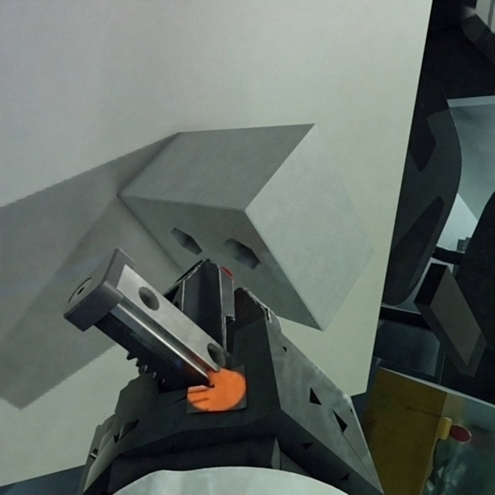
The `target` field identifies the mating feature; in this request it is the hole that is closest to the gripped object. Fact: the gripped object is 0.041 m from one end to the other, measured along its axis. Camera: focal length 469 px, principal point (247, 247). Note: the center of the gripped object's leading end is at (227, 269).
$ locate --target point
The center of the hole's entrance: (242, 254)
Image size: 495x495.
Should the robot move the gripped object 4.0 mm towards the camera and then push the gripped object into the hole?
Not yet. Swing the gripped object's tail end 9 deg towards the camera, pivoting on its leading end. Then make that move, and guide it straight in.
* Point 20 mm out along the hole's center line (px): (212, 292)
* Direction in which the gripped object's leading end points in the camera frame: [0.61, -0.75, 0.25]
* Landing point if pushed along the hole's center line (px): (238, 255)
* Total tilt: 9 deg
